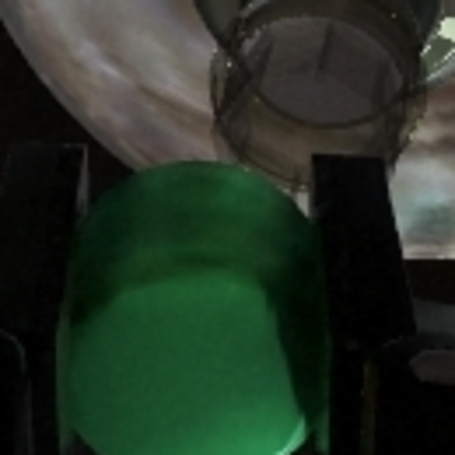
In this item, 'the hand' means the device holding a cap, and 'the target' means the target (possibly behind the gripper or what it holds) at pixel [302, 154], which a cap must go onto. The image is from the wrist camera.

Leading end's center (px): [195, 270]
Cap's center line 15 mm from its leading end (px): [194, 357]
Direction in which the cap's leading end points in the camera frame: [-0.01, -0.42, 0.91]
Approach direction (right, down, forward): [0.14, -0.38, 0.91]
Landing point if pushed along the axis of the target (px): [225, 173]
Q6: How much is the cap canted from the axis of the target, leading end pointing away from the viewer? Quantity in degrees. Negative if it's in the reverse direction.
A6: 0
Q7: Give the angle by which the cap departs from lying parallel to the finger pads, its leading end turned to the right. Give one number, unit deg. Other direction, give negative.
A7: 0
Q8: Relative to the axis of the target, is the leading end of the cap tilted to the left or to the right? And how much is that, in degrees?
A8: Left, 9 deg
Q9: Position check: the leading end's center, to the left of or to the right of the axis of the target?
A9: Left
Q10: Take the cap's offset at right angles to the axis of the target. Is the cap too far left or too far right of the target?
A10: left
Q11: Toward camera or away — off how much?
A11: 4.7 mm away from the camera.
